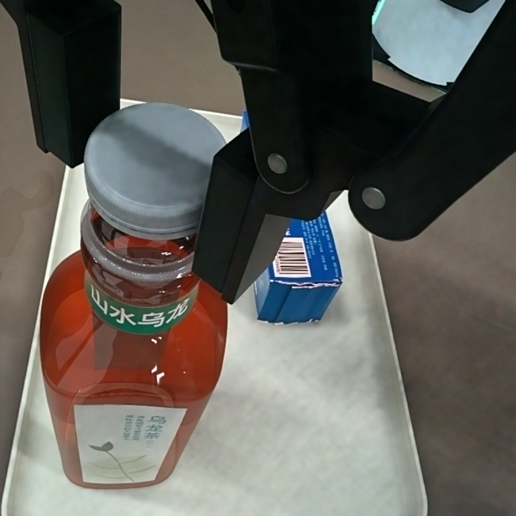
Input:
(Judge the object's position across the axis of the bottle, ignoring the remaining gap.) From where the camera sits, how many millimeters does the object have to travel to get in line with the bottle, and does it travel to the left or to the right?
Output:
1.3 mm, to the left
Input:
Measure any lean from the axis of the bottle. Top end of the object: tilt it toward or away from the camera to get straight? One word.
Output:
away
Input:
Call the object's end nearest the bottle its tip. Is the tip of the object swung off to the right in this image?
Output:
Yes.
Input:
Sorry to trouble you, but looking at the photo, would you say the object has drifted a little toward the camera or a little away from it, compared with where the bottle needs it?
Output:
away
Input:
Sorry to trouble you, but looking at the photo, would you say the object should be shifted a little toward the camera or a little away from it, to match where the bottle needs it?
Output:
toward
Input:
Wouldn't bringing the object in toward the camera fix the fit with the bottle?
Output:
Yes
